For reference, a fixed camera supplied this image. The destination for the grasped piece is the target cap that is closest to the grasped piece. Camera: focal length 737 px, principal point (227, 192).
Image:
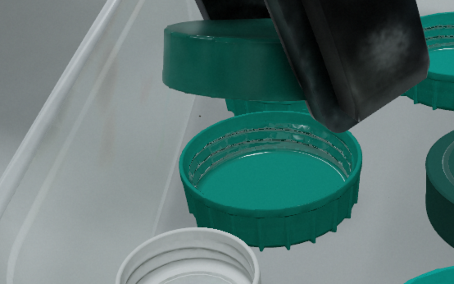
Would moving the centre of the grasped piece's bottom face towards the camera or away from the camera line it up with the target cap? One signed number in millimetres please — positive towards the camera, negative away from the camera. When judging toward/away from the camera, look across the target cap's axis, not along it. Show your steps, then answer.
Leading end at (268, 81), target cap at (269, 154)
Gap along the axis ≈ 22.3 mm
Pushed straight on, it lands at (274, 173)
Its miss has a component of 19.6 px towards the camera
Scale that way ≈ 2.54 px/mm
Offset = 19.6 / 2.54 = 7.7 mm
Answer: -7.7
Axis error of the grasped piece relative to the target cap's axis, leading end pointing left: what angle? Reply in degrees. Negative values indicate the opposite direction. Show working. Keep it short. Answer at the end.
Leading end at (268, 81)
10 mm back along its center line: (269, 29)
If it were straight, that would be at (264, 34)
The difference has a component of 5.0 px right
At about 5.23 px/mm, that's 5.0 / 5.23 = 1.0 mm
Its back end leans asin(1.0 / 10) = 6° that way, so its leading end points left
Answer: 6
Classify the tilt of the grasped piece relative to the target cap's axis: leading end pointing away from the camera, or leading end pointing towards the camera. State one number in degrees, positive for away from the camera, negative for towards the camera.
-18
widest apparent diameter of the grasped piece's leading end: 212 px
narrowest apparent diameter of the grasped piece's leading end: 36 px
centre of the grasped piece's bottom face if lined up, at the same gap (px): (263, 64)
